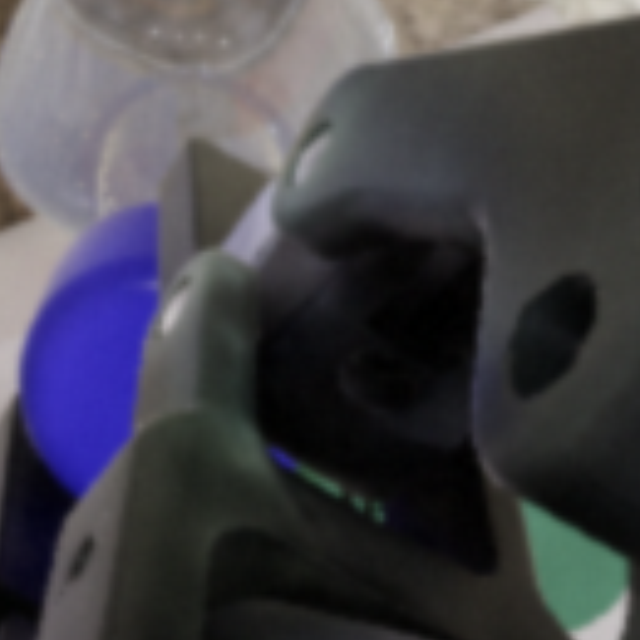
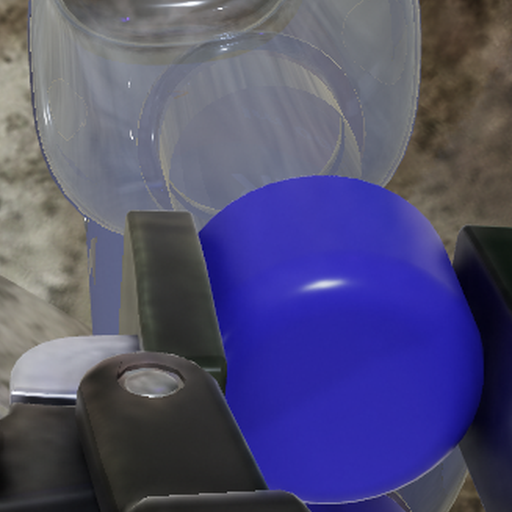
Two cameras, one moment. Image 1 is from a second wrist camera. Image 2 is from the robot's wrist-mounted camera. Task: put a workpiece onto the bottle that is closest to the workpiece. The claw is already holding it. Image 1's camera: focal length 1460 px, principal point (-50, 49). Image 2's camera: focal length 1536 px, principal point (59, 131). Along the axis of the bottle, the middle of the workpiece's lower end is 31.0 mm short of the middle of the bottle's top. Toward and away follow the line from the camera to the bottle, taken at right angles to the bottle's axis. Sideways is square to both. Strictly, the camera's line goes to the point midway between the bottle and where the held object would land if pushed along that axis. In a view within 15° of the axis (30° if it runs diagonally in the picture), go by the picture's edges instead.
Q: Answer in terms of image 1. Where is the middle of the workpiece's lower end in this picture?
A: (176, 329)

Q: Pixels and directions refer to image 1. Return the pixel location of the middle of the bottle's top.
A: (190, 215)

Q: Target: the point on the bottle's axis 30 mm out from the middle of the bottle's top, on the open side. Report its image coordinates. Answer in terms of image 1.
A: (193, 323)

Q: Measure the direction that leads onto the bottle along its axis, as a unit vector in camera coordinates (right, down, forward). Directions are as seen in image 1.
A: [0.14, -0.30, 0.94]

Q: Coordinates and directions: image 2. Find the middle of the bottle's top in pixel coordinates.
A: (264, 178)

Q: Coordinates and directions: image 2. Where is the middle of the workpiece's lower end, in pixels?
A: (311, 295)

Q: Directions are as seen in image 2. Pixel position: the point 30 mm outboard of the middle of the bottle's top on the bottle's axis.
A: (300, 278)

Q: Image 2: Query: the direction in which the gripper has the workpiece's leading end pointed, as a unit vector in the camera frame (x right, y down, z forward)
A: [0.01, -0.45, 0.89]

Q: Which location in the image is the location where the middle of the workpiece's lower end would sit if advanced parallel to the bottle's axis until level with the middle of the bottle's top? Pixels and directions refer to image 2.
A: (272, 189)

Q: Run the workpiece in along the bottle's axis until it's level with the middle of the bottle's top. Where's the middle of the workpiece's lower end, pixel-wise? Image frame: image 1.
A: (176, 216)

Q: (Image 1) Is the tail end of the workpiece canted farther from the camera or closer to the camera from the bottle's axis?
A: Closer

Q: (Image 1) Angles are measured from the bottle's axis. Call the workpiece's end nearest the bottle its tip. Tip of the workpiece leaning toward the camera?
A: No

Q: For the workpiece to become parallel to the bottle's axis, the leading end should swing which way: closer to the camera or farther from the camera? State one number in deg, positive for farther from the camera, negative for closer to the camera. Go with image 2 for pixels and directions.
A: 6

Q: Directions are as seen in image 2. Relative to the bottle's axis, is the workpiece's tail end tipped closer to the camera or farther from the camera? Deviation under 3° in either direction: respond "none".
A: Farther

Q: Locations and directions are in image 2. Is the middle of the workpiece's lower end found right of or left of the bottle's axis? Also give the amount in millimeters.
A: 0.5 mm right
